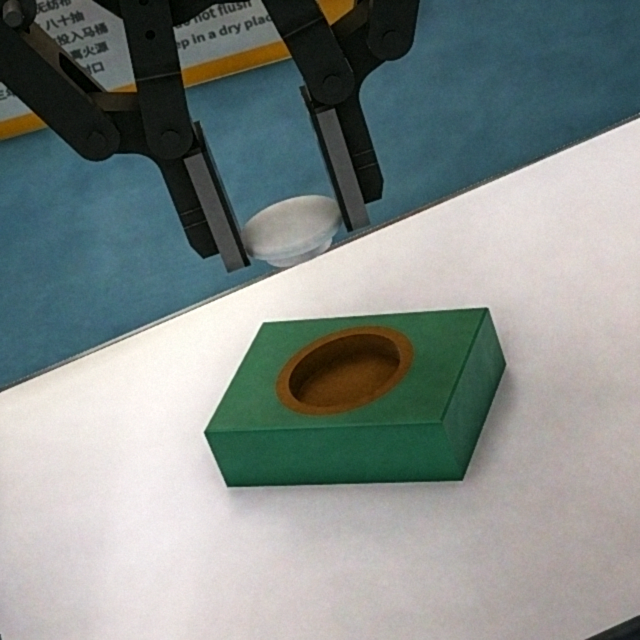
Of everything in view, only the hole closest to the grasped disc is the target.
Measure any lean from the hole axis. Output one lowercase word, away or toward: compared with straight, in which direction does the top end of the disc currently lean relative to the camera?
away
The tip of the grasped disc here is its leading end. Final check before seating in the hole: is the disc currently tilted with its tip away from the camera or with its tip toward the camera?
It is tilted with its tip 3° toward the camera.
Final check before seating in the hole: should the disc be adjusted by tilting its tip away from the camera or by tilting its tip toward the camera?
It should be adjusted by tilting its tip 3° away from the camera.
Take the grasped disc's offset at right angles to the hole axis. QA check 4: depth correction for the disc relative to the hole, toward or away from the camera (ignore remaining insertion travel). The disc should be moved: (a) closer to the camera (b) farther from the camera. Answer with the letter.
a
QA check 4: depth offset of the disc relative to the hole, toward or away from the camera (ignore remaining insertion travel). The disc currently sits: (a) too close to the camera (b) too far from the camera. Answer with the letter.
b
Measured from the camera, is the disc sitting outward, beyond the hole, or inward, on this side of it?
Outward
